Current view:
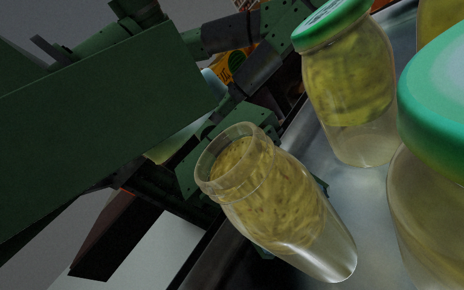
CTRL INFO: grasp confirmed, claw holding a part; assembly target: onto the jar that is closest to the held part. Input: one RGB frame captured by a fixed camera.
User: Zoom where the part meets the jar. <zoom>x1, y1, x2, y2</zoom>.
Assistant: <zoom>120, 60, 290, 230</zoom>
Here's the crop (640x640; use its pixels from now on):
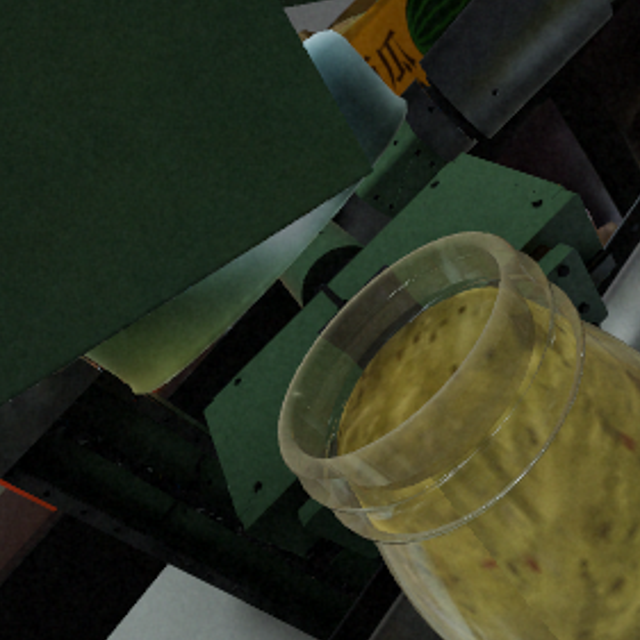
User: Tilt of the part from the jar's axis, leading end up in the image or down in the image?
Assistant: up
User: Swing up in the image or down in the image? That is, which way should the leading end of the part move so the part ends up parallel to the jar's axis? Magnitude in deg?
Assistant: 2° down
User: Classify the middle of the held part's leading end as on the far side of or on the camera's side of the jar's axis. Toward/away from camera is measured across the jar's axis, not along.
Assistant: far side
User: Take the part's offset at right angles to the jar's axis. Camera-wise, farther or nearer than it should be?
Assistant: Farther
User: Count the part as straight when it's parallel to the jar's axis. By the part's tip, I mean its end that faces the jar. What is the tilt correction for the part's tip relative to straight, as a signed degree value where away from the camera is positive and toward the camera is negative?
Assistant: +4°
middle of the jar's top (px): [384, 337]
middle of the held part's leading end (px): [272, 241]
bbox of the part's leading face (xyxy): [139, 104, 410, 397]
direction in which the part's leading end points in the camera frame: [0.67, 0.63, 0.39]
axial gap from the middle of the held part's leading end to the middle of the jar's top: 19.3 mm
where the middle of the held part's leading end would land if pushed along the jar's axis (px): [365, 328]
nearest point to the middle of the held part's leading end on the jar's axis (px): [285, 243]
